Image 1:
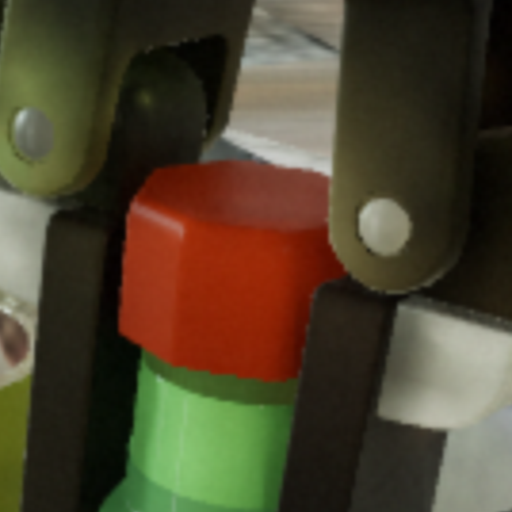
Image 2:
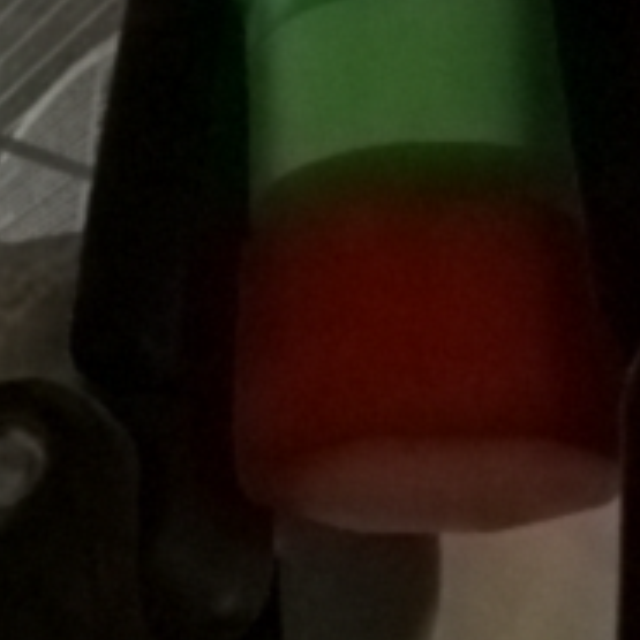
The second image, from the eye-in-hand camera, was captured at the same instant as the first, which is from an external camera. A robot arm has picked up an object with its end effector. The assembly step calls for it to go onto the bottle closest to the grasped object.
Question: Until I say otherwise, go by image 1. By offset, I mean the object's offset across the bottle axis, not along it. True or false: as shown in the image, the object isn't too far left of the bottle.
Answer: False
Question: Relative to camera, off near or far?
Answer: Near
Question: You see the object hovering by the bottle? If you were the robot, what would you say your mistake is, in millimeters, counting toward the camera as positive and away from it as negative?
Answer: +1 mm
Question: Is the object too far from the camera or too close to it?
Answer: Too close to the camera, by 1 mm.
